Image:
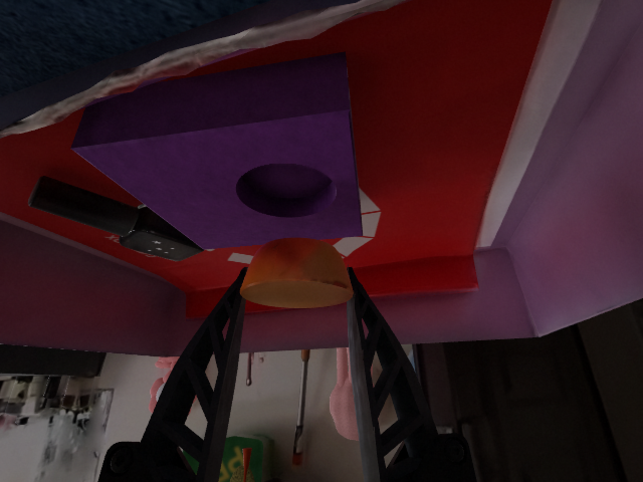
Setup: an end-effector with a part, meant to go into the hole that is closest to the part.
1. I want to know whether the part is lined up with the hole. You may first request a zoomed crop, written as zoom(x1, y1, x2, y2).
zoom(210, 140, 420, 350)
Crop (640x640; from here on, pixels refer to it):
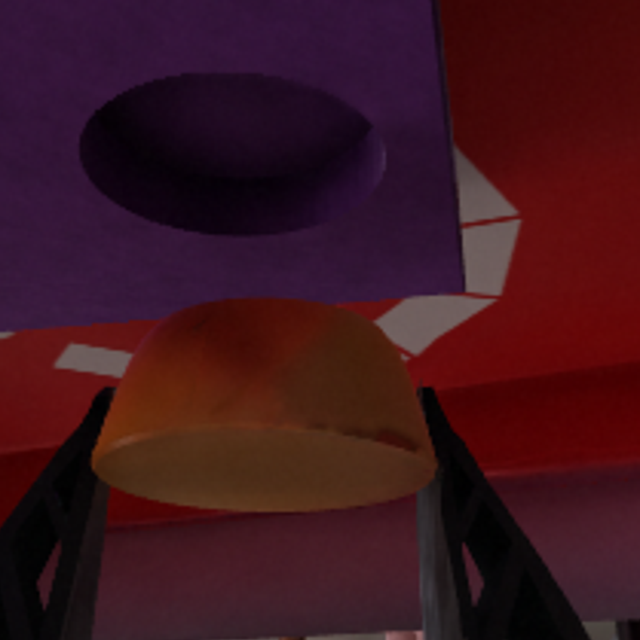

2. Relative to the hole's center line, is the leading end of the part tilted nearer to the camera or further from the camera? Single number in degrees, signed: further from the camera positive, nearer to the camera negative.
0

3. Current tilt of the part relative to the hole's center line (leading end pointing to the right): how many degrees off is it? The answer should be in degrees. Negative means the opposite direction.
1

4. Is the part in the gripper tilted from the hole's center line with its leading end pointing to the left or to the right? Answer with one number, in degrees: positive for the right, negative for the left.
1

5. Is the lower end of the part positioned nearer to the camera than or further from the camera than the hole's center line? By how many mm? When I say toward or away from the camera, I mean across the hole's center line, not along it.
4.2 mm further

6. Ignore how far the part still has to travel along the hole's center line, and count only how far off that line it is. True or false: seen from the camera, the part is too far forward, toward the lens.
False

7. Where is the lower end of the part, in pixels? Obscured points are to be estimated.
(270, 345)

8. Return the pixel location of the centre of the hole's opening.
(234, 165)

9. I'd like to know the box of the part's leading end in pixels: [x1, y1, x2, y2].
[141, 293, 396, 385]

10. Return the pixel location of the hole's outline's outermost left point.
(80, 161)

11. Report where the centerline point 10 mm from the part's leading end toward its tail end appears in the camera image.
(267, 422)

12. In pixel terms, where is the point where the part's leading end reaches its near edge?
(273, 293)

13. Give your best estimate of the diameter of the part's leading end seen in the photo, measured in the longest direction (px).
255

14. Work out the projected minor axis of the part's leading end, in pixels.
92

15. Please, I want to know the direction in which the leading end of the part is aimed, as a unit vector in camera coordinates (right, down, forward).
[0.00, -0.92, 0.40]

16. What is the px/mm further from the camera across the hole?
4.2

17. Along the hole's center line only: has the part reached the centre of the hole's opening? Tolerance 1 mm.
no

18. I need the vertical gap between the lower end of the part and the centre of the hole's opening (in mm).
23.2

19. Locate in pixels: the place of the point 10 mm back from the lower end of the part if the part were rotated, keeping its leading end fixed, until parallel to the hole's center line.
(269, 422)

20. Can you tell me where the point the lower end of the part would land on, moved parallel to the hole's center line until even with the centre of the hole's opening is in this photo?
(271, 183)
